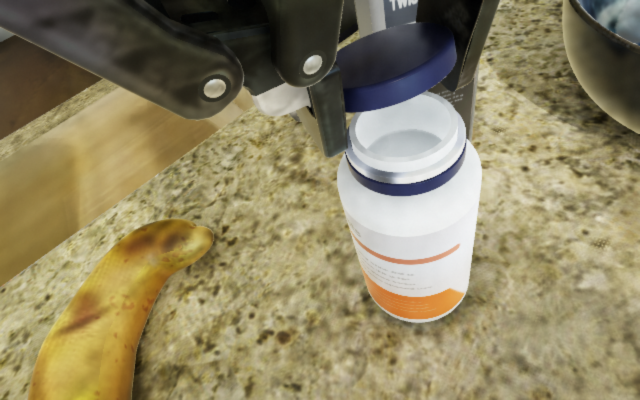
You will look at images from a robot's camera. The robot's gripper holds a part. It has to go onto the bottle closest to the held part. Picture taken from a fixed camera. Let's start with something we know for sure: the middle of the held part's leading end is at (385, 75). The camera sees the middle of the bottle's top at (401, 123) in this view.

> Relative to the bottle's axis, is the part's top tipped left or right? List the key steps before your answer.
Leading end at (385, 75)
10 mm back along its center line: (375, 41)
If it were straight, that would be at (381, 43)
The difference has a component of 5.5 px left
At about 3.85 px/mm, that's 5.5 / 3.85 = 1.4 mm
Its top leans asin(1.4 / 10) = 8° that way, so its leading end points right
Final answer: Left
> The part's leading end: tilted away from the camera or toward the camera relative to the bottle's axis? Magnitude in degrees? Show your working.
If it were straight, the part would be seen about 55° from end-on
It's seen about 67° from end-on
Its top leans 67 - 55 = 12° away from the camera, so its leading end points toward the camera
Final answer: Toward, 12°
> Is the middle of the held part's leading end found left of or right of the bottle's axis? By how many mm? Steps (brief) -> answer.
Leading end at (385, 75), bottle at (401, 123)
Gap along the axis ≈ 17.1 mm
Pushed straight on, it lands at (390, 121)
Its miss has a component of 10.9 px left
Scale that way ≈ 3.28 px/mm
Offset = 10.9 / 3.28 = 3.3 mm
Final answer: Left, 3.3 mm
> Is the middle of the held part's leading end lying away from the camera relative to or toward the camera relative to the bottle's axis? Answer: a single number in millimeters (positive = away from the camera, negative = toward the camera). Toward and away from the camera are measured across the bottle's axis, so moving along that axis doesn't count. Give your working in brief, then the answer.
Leading end at (385, 75), bottle at (401, 123)
Gap along the axis ≈ 17.1 mm
Pushed straight on, it lands at (390, 121)
Its miss has a component of 3.3 px away from the camera
Scale that way ≈ 2.14 px/mm
Offset = 3.3 / 2.14 = 1.5 mm
Final answer: 1.5
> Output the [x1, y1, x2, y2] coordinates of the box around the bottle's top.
[348, 89, 458, 162]
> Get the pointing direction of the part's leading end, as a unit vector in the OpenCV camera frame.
[0.35, 0.73, 0.58]
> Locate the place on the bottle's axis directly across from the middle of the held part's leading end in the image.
(397, 76)
